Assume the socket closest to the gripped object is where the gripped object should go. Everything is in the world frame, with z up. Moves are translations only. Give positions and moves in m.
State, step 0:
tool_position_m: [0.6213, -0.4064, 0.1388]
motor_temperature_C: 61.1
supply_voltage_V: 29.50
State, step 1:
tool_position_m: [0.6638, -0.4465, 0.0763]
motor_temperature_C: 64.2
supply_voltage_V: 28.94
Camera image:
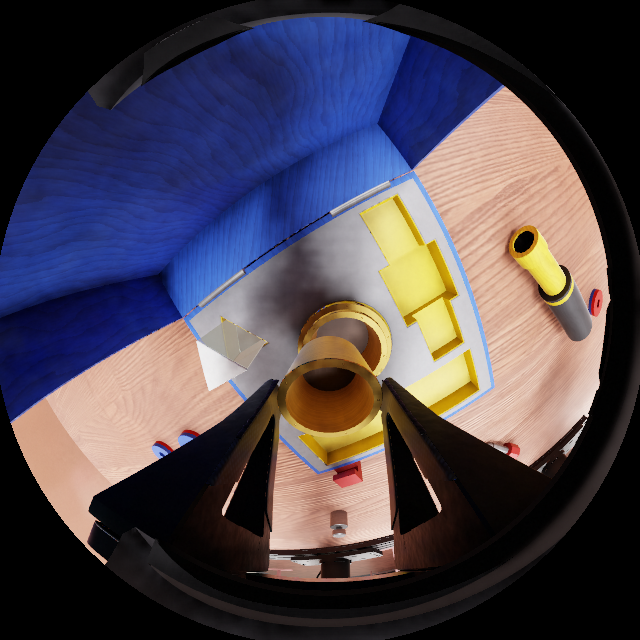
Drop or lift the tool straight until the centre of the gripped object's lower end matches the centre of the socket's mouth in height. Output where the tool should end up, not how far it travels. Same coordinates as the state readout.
[0.6638, -0.4465, 0.0612]
